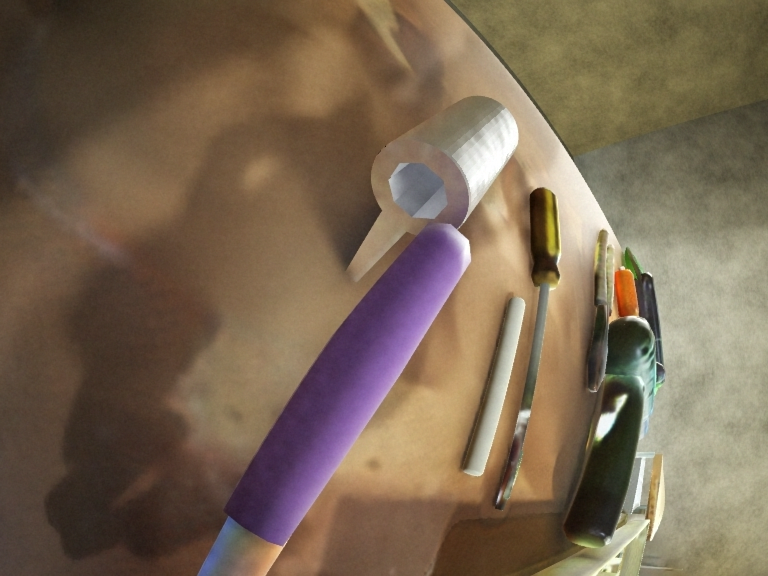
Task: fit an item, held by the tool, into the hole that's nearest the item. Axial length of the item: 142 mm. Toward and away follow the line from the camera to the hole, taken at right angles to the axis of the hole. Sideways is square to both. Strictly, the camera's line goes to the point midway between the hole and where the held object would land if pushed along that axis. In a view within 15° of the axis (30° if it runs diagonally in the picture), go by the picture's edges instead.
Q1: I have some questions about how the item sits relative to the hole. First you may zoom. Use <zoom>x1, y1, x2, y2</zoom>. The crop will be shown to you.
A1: <zoom>240, 110, 560, 430</zoom>
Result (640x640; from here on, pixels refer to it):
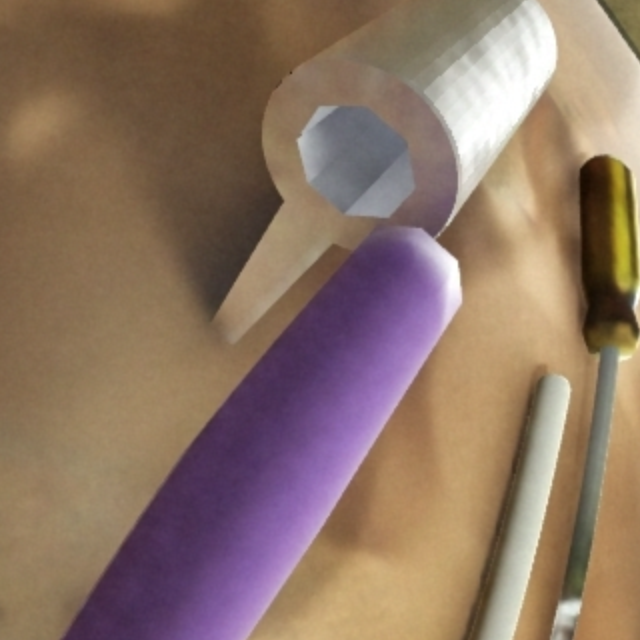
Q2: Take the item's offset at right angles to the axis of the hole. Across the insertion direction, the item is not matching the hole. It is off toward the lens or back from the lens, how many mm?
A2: Back from the lens, 2.1 mm.
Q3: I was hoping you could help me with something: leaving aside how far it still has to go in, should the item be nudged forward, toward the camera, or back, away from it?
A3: forward
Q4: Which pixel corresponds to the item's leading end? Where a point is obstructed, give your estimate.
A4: (407, 274)
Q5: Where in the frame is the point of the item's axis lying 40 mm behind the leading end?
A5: (189, 568)
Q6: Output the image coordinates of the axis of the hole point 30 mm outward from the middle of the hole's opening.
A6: (192, 320)
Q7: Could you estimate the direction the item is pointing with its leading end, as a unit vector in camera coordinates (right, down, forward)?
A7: [0.50, -0.61, 0.61]
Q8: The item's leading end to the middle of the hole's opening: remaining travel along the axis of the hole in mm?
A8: 5.9 mm
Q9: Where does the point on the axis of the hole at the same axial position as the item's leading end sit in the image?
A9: (329, 186)
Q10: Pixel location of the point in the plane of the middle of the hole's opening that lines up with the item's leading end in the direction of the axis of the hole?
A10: (428, 247)
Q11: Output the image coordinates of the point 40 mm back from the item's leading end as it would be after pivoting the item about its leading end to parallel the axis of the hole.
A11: (186, 567)
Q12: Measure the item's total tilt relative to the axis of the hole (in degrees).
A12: 0°
